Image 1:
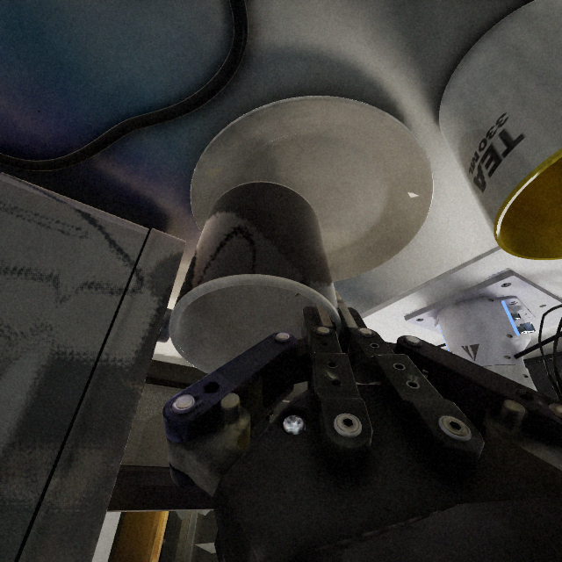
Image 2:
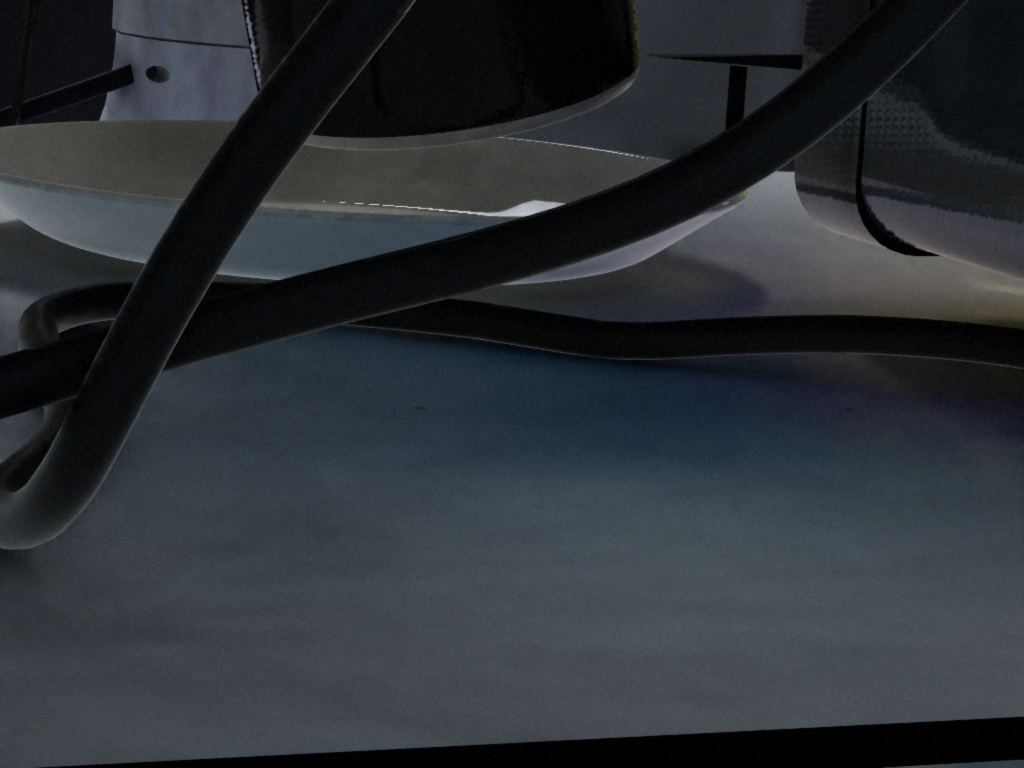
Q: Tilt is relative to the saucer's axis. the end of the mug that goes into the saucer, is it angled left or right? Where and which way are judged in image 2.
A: right
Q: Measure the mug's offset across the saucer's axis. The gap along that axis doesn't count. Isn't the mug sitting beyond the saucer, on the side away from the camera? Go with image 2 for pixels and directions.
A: No
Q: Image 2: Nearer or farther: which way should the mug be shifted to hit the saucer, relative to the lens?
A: Farther
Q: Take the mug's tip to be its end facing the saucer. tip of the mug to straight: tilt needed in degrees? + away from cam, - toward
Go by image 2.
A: -10°
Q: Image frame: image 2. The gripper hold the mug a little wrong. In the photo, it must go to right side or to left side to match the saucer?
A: Left side
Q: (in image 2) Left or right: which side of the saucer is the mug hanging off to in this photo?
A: right
